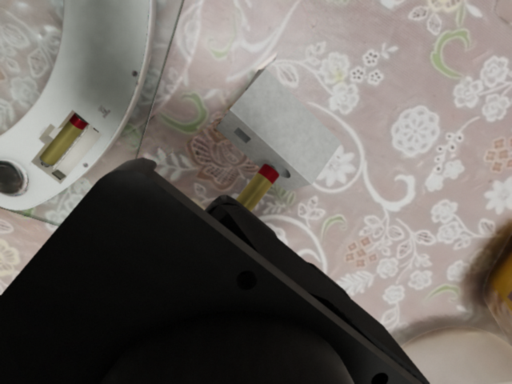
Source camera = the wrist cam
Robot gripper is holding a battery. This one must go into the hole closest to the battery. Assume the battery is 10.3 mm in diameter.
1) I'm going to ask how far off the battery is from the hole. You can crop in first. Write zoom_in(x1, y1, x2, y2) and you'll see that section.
zoom_in(210, 120, 310, 220)
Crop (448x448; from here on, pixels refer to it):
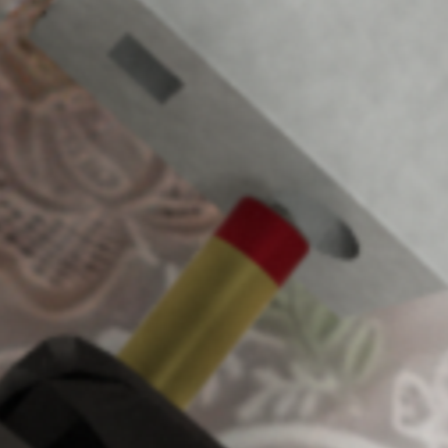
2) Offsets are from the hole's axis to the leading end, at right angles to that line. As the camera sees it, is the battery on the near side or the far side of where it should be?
the near side
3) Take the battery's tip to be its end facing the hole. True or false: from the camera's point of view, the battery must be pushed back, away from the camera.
True
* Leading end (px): x=285, y=211
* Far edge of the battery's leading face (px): x=280, y=218
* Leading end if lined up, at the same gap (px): x=301, y=243
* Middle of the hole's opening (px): x=315, y=224
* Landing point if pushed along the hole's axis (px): x=299, y=192
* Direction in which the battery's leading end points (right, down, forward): [0.62, -0.78, 0.11]
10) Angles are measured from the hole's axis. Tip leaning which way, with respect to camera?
Toward the camera.
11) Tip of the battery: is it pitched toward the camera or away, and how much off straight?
Toward, 12°
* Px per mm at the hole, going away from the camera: 3.3
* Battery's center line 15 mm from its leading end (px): x=206, y=311
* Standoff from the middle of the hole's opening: 3.1 mm
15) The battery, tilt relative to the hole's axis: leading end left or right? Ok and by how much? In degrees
Right, 1°
